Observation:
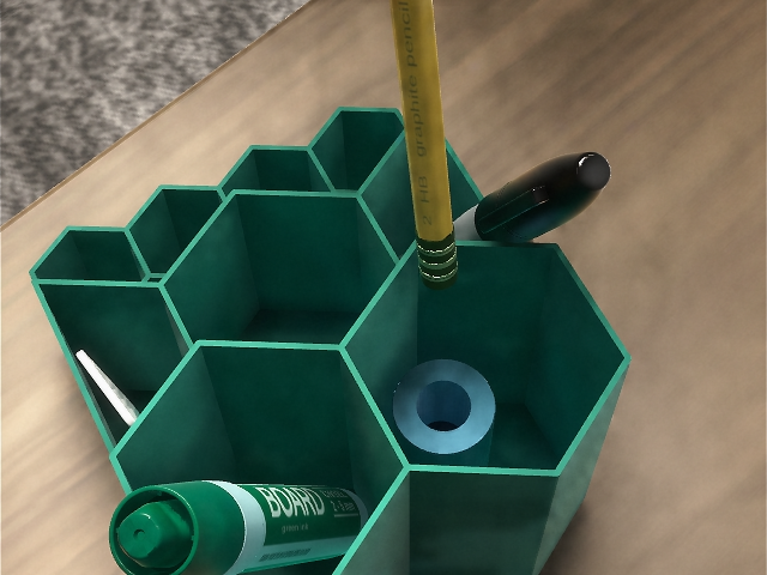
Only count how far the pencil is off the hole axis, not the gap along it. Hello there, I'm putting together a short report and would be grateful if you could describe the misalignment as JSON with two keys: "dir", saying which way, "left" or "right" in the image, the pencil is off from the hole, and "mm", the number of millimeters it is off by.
{"dir": "left", "mm": 2.3}

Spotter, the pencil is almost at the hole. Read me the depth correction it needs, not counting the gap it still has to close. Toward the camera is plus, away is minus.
+6.5 mm

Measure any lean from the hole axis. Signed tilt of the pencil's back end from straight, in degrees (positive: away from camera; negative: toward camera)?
+14°

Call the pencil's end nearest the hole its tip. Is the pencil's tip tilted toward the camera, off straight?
Yes.

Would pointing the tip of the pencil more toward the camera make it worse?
Yes

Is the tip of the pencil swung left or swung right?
It's swung right.
